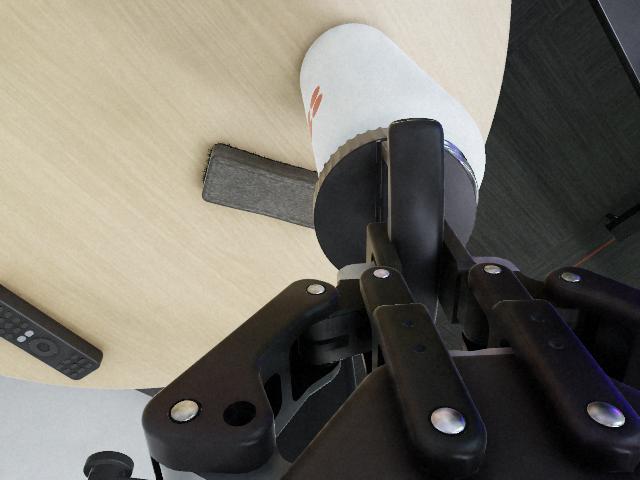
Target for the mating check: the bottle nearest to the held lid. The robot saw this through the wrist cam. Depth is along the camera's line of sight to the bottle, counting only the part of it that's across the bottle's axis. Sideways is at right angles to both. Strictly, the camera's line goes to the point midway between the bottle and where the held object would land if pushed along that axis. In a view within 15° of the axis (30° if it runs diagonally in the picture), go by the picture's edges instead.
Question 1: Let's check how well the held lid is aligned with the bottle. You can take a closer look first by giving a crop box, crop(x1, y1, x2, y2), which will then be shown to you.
crop(230, 30, 590, 390)
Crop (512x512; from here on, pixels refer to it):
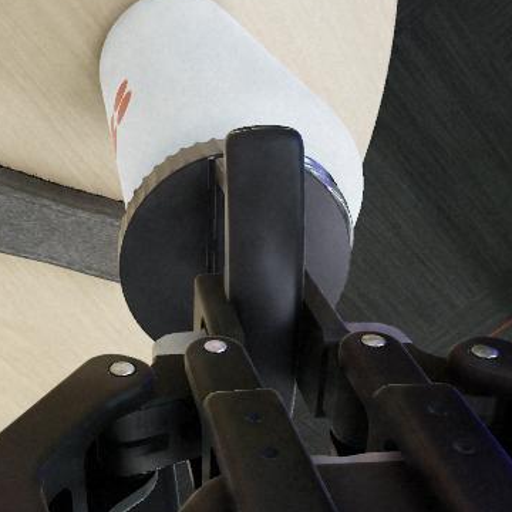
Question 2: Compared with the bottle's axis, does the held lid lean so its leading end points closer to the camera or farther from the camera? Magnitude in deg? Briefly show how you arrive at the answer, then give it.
Leading end at x=224, y=242
50 mm back along its center line: x=253, y=311
If it were straight, that would be at x=265, y=337
The difference has a component of 27.0 px closer to the camera
At about 3.01 px/mm, that's 27.0 / 3.01 = 9.0 mm
Its tail end leans asin(9.0 / 50) = 10° that way, so its leading end points farther from the camera
Final answer: Farther, 10°
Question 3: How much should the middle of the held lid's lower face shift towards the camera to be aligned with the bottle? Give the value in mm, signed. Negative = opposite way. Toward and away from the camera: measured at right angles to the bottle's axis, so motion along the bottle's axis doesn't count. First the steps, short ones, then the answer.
Leading end at x=224, y=242, bottle at x=271, y=251
Gap along the axis ≈ 6.7 mm
Pushed straight on, it lands at x=220, y=232
Its miss has a component of 39.8 px closer to the camera
Scale that way ≈ 2.49 px/mm
Offset = 39.8 / 2.49 = 16.0 mm
Final answer: -16.0
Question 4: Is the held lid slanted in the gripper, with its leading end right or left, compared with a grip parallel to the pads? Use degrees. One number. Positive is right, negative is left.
0
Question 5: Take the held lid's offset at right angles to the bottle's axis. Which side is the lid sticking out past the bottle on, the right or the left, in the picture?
left
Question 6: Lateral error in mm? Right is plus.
-12.5 mm
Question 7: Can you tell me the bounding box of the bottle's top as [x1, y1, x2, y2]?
[187, 173, 354, 319]
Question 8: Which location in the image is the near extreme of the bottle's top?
x=239, y=183
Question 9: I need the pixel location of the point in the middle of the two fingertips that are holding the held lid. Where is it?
x=248, y=305
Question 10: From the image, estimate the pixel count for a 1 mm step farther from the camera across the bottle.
2.4
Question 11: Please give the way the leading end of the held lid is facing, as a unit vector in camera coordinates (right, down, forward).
[-0.01, -0.42, 0.91]
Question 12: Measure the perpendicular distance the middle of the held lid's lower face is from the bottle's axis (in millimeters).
20.3 mm
